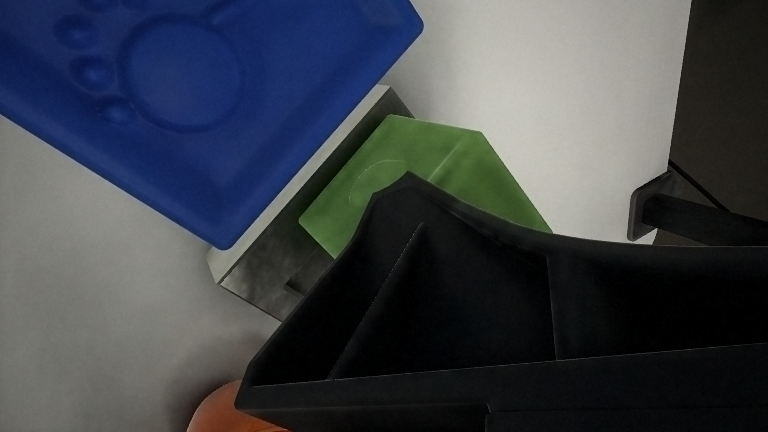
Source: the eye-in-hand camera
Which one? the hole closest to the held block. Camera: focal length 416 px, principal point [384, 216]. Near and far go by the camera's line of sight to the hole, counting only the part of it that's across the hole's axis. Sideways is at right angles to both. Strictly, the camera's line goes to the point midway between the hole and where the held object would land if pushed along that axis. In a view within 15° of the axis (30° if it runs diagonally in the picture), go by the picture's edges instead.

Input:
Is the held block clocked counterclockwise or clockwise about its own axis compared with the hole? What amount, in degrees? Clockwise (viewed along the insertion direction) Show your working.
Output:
Across its leading end, its midline runs from [343, 257] to [428, 156]
Matched to the hole, that would run from [343, 257] to [428, 157]
So it's rolled about 1° counterclockwise
Answer: Counterclockwise, 1°
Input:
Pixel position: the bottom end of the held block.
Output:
[386, 206]
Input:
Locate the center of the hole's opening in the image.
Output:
[369, 267]
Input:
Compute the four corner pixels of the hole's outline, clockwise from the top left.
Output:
[373, 181], [441, 251], [366, 343], [281, 288]
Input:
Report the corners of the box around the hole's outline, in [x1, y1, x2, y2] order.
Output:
[281, 181, 441, 343]
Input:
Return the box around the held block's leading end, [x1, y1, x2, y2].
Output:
[295, 110, 460, 288]
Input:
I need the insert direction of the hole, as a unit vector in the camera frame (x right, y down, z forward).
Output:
[-0.50, -0.31, 0.81]
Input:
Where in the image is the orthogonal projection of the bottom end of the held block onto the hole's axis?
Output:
[374, 272]
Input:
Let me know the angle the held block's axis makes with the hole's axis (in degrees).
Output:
2°
